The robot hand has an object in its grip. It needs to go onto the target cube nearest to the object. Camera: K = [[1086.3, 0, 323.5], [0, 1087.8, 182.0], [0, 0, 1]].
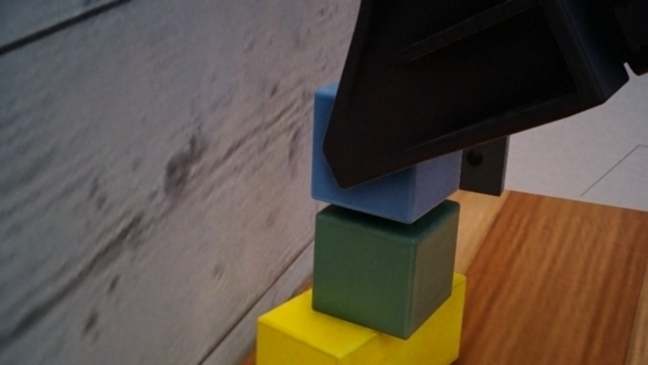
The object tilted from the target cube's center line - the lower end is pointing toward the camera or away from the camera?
Toward
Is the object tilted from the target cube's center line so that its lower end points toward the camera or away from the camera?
Toward
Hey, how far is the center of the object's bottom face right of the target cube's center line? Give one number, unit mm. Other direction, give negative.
-1.2
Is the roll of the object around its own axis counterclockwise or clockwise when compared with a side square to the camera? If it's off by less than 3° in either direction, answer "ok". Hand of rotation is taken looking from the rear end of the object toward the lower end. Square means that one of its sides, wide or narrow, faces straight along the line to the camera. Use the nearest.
Clockwise
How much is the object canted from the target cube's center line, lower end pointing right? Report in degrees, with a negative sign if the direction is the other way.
0
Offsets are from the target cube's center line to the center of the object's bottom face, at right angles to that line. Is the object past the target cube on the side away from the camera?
No
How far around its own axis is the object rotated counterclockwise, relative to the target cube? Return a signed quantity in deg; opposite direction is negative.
-2
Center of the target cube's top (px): (389, 206)
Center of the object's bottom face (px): (385, 195)
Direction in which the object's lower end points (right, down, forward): [-0.04, 0.93, 0.36]
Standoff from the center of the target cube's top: 3.7 mm
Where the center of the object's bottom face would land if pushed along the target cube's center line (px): (384, 208)
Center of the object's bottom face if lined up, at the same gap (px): (390, 194)
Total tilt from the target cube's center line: 2°
